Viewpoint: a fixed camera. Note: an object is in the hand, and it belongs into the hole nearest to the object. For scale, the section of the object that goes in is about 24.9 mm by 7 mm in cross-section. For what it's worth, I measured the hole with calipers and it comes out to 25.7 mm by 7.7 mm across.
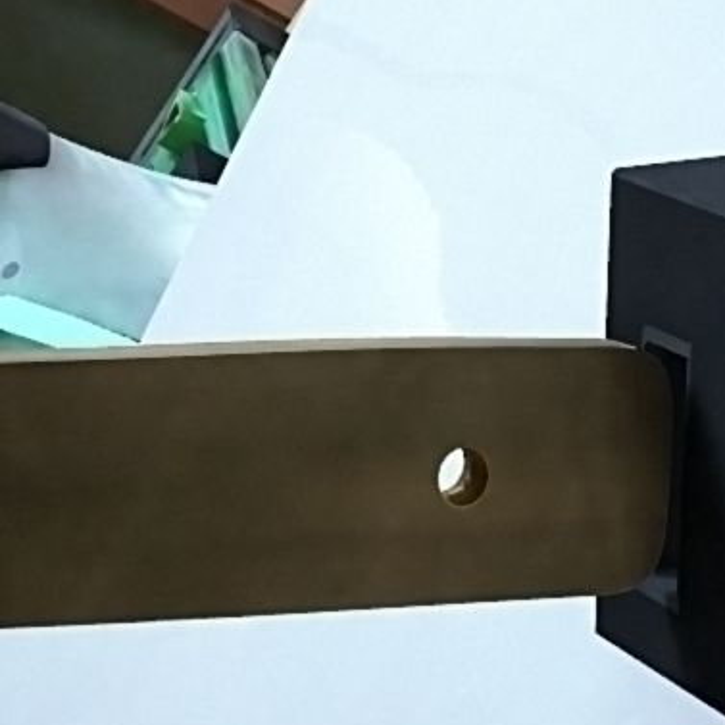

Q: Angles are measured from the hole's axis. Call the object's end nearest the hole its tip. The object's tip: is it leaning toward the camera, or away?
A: toward
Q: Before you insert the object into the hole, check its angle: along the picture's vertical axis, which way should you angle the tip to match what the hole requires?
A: Up
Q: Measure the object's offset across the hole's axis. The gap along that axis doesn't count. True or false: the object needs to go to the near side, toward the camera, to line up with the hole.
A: False
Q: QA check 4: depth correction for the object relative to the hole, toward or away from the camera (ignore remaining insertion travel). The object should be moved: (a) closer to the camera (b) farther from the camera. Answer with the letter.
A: b
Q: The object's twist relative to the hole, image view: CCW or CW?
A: CCW
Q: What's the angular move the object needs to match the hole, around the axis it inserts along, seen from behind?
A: 7 degrees clockwise
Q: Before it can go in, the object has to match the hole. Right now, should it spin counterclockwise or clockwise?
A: clockwise
